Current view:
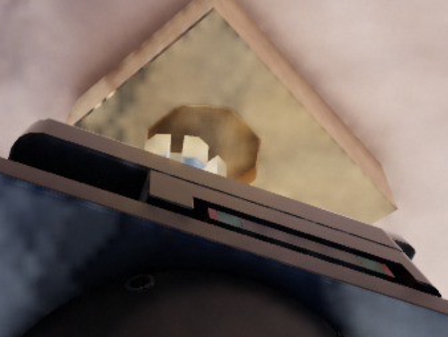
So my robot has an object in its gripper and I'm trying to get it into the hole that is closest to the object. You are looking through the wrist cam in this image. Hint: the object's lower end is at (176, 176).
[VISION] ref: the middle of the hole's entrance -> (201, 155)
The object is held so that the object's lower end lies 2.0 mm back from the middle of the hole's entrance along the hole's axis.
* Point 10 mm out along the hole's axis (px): (199, 174)
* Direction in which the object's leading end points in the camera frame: [0.07, -0.48, 0.88]
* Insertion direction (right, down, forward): [0.07, -0.47, 0.88]
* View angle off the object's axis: 36 degrees
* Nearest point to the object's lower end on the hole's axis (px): (201, 159)
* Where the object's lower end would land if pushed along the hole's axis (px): (176, 172)
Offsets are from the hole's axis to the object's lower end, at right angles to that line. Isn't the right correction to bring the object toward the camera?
Yes
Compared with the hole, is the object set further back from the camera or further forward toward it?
Further back
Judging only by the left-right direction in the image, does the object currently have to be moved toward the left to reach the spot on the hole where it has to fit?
No
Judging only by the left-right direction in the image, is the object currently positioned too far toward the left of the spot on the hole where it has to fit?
Yes
